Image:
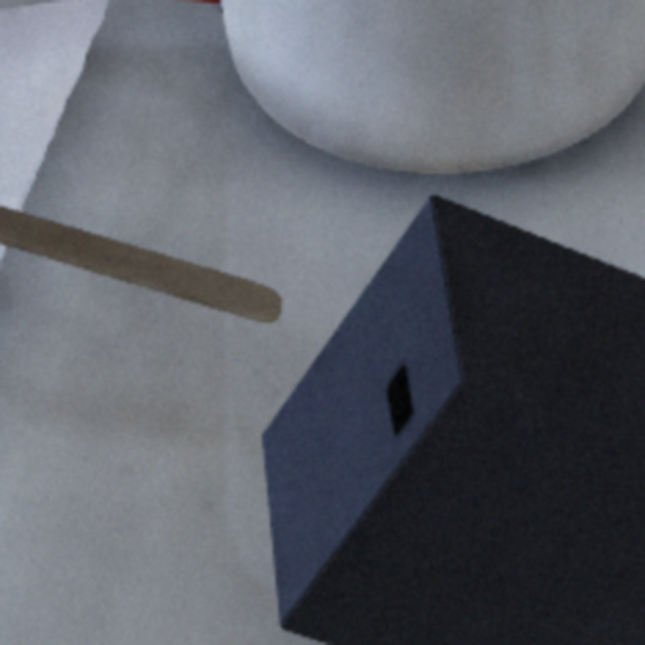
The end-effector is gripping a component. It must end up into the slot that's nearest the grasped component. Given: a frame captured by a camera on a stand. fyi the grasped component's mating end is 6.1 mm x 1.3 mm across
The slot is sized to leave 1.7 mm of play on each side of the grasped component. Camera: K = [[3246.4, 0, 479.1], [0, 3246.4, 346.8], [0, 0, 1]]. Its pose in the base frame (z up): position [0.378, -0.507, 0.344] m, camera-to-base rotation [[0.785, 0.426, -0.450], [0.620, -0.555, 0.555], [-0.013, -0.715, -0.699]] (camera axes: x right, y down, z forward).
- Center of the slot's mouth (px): (399, 400)
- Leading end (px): (280, 308)
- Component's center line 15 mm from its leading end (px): (156, 271)
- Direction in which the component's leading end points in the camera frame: [0.93, 0.29, 0.25]
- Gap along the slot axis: 18.1 mm
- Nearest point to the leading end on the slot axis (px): (264, 351)
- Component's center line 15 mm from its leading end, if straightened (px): (164, 265)
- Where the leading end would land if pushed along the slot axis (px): (415, 359)
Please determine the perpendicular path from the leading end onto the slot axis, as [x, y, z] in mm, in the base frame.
[0.6, -3.8, -3.5]
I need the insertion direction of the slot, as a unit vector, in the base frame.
[0.62, 0.58, -0.53]
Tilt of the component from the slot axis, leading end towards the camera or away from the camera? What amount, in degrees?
10.0 degrees towards
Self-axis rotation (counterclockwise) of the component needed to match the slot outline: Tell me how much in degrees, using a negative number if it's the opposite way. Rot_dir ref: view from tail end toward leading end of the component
2.5
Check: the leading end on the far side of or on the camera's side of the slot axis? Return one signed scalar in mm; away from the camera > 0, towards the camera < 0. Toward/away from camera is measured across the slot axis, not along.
-0.1
